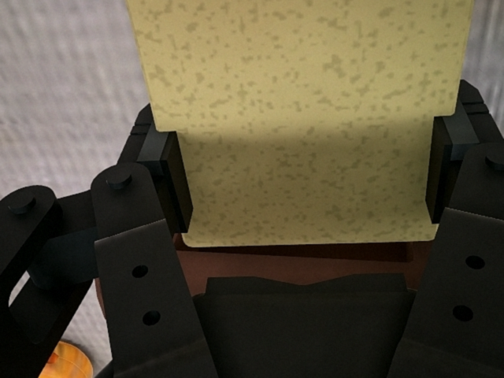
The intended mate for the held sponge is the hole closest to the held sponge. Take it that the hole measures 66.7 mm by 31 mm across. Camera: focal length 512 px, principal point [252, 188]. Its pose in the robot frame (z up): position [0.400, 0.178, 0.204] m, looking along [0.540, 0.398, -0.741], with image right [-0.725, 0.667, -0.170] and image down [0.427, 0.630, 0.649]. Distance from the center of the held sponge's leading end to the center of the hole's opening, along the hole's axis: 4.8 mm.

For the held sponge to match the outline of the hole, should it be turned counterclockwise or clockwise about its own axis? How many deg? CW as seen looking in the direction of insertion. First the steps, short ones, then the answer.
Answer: Across its leading end, its midline runs from [194, 214] to [425, 207]
Matched to the hole, that would run from [196, 207] to [427, 214]
So it's rolled about 6° counterclockwise
Answer: 6° clockwise

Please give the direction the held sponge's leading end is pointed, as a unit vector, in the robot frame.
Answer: [0.58, 0.81, 0.09]

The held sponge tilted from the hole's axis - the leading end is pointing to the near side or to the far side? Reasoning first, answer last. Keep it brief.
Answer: If it were straight, the held sponge would be seen about 47° from end-on
It's seen about 52° from end-on
Its back end leans 52 - 47 = 5° to the far side, so its leading end points to the near side
Answer: near side

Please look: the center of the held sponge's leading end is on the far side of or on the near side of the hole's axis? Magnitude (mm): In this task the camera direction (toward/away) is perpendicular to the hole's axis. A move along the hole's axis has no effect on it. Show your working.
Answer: Leading end at [306, 210], hole at [293, 216]
Gap along the axis ≈ 4.8 mm
Pushed straight in, it lands at [307, 223]
Its miss has a component of 7.4 px to the near side
Scale that way ≈ 2.39 px/mm
Offset = 7.4 / 2.39 = 3.1 mm
Answer: 3.1 mm to the near side

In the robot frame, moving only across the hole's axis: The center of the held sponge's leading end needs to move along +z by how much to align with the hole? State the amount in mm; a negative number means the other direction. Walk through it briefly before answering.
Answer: Move right ≈ -4.0 mm, along [-0.81, 0.57, -0.16]
Move to the far side ≈ 3.1 mm, along [0.13, -0.09, -0.99]
z: -4.0 × -0.16 + 3.1 × -0.99 = -2.4 mm
Answer: -2.4

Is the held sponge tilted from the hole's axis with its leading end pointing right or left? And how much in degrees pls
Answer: 1° left

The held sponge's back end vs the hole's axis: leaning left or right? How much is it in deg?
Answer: 1° right

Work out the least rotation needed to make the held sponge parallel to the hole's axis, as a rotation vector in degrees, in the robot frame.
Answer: [-4, 3, 0]

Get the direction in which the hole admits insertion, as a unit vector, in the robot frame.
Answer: [0.58, 0.82, 0.00]
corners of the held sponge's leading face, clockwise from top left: [202, 184], [416, 176], [437, 243], [184, 249]
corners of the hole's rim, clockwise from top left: [198, 180], [409, 185], [414, 263], [170, 250]
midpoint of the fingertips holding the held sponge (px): [303, 107]
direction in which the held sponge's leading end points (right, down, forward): [0.11, 0.81, 0.57]
